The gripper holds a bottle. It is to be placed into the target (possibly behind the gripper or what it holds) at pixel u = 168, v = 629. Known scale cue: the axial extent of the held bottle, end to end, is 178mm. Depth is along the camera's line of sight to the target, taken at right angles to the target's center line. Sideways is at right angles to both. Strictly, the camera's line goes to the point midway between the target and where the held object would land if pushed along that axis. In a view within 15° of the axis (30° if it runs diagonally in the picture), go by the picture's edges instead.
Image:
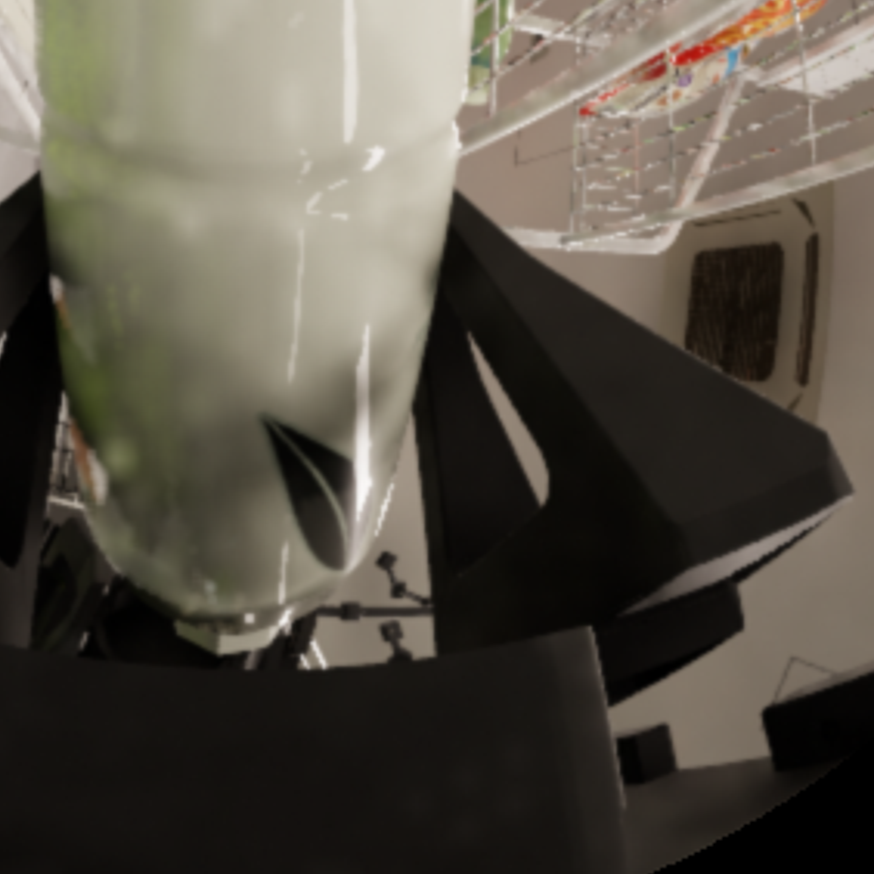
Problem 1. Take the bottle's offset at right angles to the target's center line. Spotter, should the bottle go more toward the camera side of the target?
Yes

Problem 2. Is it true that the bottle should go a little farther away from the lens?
No

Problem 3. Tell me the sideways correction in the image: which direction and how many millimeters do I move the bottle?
Left, 9.1 mm

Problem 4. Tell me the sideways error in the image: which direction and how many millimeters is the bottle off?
Right, 9.1 mm

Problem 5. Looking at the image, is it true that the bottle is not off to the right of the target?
No

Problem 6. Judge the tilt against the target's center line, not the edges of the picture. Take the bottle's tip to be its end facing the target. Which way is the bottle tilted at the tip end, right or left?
Right
